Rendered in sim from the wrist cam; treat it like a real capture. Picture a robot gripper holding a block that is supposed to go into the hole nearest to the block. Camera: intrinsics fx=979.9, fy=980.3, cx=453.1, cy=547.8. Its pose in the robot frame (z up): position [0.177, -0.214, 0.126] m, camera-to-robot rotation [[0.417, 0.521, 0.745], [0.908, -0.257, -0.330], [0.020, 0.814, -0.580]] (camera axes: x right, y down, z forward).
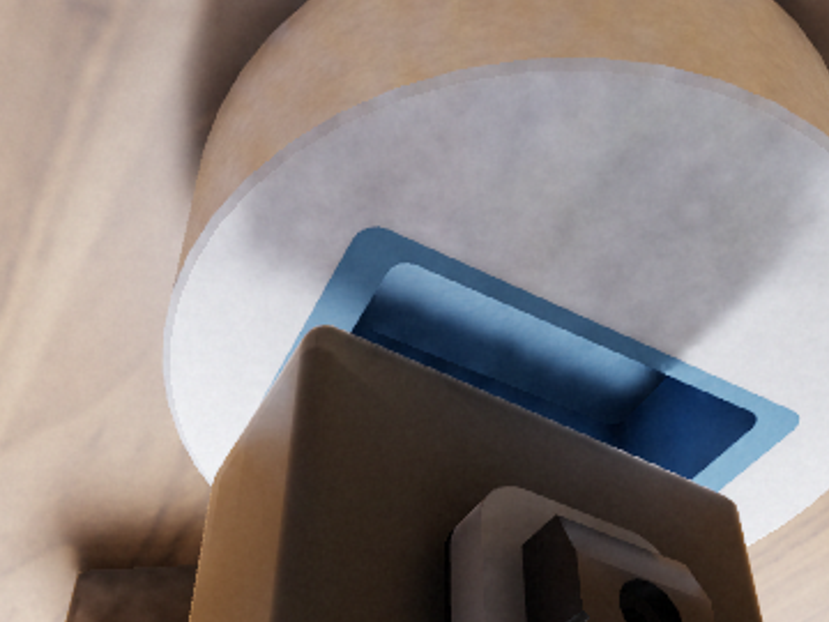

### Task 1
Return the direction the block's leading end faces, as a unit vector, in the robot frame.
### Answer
[0.00, 0.01, -1.00]
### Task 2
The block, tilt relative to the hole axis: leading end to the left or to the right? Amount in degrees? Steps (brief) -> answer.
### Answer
Leading end at [481, 483]
10 mm back along its center line: [483, 552]
If it were straight, that would be at [484, 552]
The difference has a component of 1.0 px to the left
At about 8.86 px/mm, that's 1.0 / 8.86 = 0.1 mm
Its rear end leans asin(0.1 / 10) = 1° that way, so its leading end points to the right
Final answer: right, 1°
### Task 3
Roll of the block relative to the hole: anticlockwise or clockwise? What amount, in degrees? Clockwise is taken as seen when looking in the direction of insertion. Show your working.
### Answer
Across its leading end, its midline runs from [259, 397] to [661, 552]
Matched to the hole, that would run from [255, 404] to [667, 548]
So it's rolled about 2° clockwise
Final answer: clockwise, 2°
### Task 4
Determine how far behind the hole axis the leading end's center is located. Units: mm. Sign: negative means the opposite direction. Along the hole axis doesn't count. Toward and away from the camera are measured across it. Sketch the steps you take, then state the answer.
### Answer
Leading end at [481, 483], hole at [534, 416]
Gap along the axis ≈ 21.0 mm
Pushed straight in, it lands at [475, 358]
Its miss has a component of 61.7 px toward the viewer
Scale that way ≈ 5.23 px/mm
Offset = 61.7 / 5.23 = 11.8 mm
Final answer: -11.8
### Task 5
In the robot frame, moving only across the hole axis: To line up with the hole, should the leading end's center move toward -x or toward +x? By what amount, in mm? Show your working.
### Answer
Move to the right ≈ 7.3 mm, along [0.33, 0.94, 0.00]
Move away from the viewer ≈ 11.8 mm, along [0.94, -0.33, 0.00]
x: 7.3 × 0.33 + 11.8 × 0.94 = 13.5 mm
Final answer: +x, 13.5 mm
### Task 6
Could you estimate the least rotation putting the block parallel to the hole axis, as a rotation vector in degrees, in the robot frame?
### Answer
[-1, 0, 0]
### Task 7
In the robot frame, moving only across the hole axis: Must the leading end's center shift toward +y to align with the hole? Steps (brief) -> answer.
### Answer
Move to the right ≈ 7.3 mm, along [0.33, 0.94, 0.00]
Move away from the viewer ≈ 11.8 mm, along [0.94, -0.33, 0.00]
y: 7.3 × 0.94 + 11.8 × -0.33 = 3.0 mm
Final answer: yes
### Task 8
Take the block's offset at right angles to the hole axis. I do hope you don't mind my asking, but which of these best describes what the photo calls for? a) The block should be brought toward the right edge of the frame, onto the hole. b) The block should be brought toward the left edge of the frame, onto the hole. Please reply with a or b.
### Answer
a
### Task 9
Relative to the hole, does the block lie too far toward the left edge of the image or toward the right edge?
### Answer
It lies too far toward the left edge.
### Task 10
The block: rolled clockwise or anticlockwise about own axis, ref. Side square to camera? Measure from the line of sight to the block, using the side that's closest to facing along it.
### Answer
clockwise
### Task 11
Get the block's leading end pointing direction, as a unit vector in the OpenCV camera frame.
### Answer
[-0.01, -0.82, 0.57]
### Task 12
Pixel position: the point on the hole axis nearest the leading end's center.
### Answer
[545, 537]
